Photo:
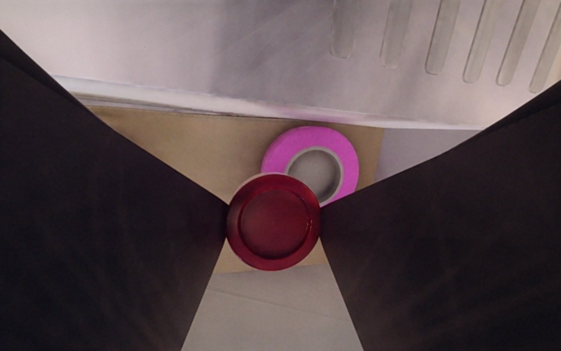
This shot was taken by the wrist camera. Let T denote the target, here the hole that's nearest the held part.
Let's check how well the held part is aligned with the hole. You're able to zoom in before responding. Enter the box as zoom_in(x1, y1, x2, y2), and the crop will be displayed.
zoom_in(150, 60, 410, 320)
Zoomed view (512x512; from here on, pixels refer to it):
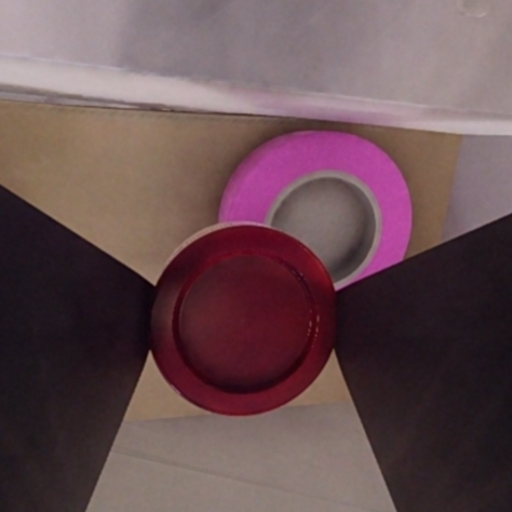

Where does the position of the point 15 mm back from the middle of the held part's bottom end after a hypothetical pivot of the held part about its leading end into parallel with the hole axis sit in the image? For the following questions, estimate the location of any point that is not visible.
(249, 333)

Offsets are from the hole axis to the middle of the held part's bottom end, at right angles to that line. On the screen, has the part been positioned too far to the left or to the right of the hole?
It has been positioned too far to the left.

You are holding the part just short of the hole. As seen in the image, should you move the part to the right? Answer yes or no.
Yes

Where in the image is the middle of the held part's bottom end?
(239, 303)

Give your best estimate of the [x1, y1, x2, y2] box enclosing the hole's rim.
[268, 176, 375, 286]

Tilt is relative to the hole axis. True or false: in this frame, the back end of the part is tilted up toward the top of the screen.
True

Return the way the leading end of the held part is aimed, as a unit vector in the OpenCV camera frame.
[-0.16, -0.04, 0.99]

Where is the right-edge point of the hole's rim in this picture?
(375, 230)

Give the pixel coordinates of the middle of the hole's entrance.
(323, 233)

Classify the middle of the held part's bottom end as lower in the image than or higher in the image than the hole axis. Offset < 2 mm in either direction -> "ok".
lower

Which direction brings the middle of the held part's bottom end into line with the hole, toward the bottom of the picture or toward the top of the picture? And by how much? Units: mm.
up, 4.4 mm

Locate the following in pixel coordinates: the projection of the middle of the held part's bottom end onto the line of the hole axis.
(382, 275)

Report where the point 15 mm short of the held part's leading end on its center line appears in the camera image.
(246, 320)
